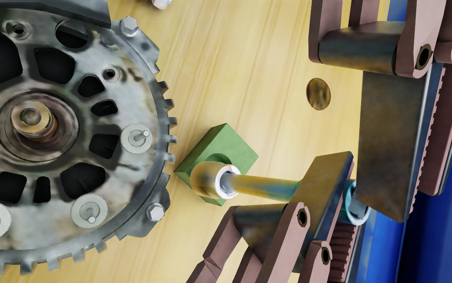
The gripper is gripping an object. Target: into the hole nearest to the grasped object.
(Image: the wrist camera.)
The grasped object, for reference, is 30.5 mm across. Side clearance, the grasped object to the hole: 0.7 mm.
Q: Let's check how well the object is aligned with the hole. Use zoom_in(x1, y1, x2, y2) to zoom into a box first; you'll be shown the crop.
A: zoom_in(130, 100, 310, 280)
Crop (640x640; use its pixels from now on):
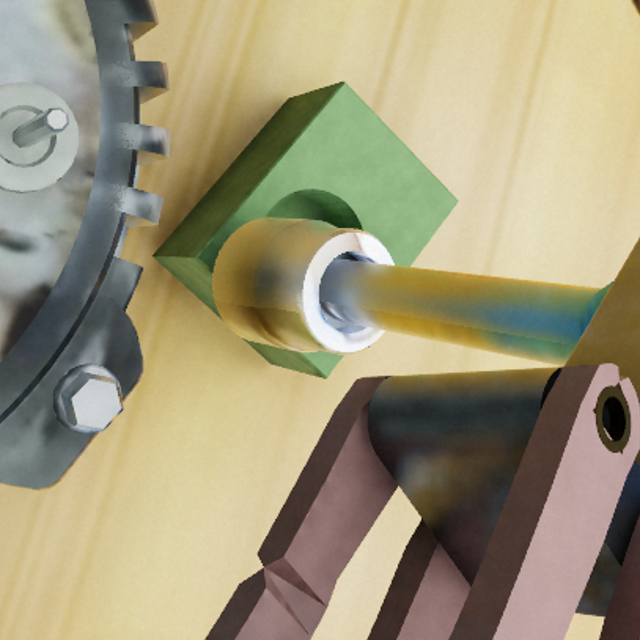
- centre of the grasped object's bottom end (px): (265, 279)
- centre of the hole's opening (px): (312, 248)
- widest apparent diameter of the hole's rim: 121 px
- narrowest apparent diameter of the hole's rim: 108 px
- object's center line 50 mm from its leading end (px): (392, 297)
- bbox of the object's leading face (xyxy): [210, 217, 315, 341]
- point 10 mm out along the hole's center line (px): (329, 249)
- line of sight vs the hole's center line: 25 deg
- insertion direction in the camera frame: [-0.44, 0.08, 0.89]
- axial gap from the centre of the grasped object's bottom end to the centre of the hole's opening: 12.1 mm
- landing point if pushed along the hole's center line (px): (247, 278)

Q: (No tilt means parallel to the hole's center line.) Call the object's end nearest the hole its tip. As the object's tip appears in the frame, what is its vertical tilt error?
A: Tip tilted up

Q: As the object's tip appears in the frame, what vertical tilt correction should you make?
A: Tip tilted down

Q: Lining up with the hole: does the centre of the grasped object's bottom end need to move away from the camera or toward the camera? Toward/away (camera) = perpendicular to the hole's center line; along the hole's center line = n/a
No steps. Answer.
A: away

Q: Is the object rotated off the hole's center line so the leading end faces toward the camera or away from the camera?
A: toward

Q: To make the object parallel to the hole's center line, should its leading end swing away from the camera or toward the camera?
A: away
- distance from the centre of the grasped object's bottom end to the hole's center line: 19.9 mm
